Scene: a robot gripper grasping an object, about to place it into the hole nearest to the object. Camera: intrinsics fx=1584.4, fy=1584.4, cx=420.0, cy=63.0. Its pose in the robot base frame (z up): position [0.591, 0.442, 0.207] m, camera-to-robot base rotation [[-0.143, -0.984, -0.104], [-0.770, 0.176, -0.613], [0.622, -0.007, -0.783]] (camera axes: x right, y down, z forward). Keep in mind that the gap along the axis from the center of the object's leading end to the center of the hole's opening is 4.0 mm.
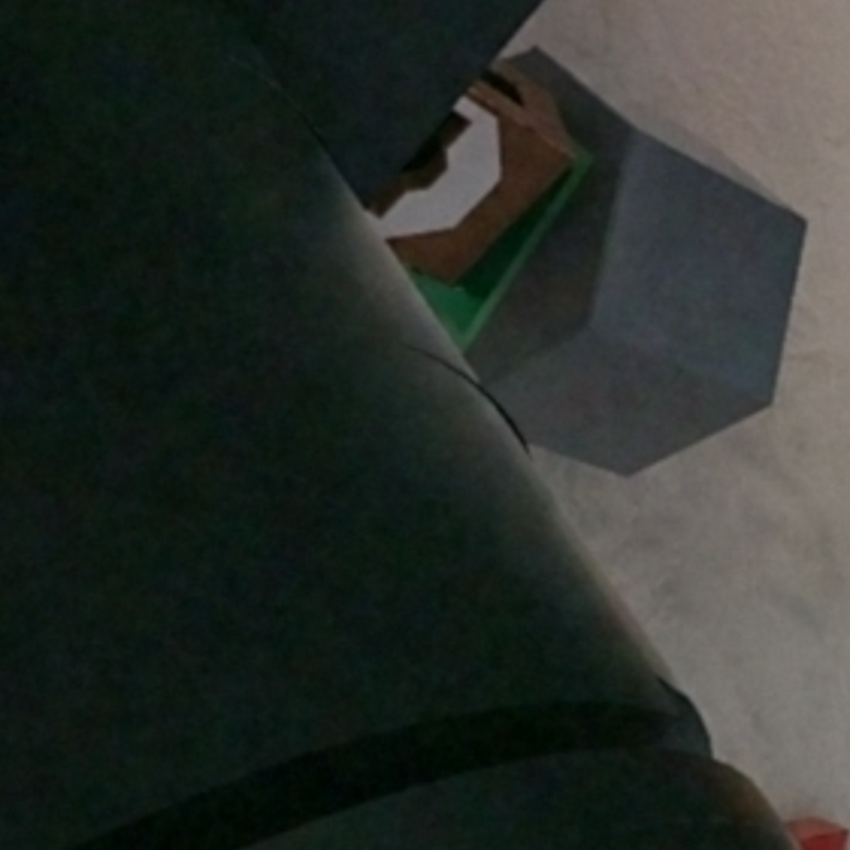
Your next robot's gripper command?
Tilt the object's rear end 6 deg down in the image and 8 deg closer to the camera, pivoting on its leading end. Twist it 14 deg counterclockwise, as seen from its rear end. Shift the object 4.7 mm down in the image and 4.4 mm farther from the camera. Then push it straight in.
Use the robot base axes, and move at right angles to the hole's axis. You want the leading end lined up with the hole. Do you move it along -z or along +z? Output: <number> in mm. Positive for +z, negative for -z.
-5.4
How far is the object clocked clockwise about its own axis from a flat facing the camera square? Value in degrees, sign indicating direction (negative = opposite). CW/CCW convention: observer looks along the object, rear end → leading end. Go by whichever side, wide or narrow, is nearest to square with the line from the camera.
23
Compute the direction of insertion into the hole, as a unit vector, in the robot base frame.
[-0.53, -0.85, 0.00]
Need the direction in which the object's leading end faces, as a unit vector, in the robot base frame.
[-0.64, -0.76, 0.12]
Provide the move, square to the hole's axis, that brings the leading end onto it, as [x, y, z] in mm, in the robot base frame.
[-3.1, 1.9, -5.4]
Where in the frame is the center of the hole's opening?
(488, 221)
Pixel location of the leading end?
(500, 189)
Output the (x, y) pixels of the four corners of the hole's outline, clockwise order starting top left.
(512, 112), (574, 170), (462, 335), (408, 268)
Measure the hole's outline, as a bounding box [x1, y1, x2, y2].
[408, 112, 574, 335]
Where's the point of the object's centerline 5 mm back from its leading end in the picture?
(473, 173)
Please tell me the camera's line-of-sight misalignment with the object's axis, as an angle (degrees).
59 deg
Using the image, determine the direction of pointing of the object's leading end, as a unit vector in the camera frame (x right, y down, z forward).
[0.75, 0.49, 0.44]
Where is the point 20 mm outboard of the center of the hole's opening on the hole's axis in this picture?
(383, 173)
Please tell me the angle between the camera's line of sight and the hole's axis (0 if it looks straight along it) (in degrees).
50 deg
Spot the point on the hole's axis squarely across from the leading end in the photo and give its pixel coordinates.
(468, 212)
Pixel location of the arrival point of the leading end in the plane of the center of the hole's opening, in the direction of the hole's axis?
(520, 199)
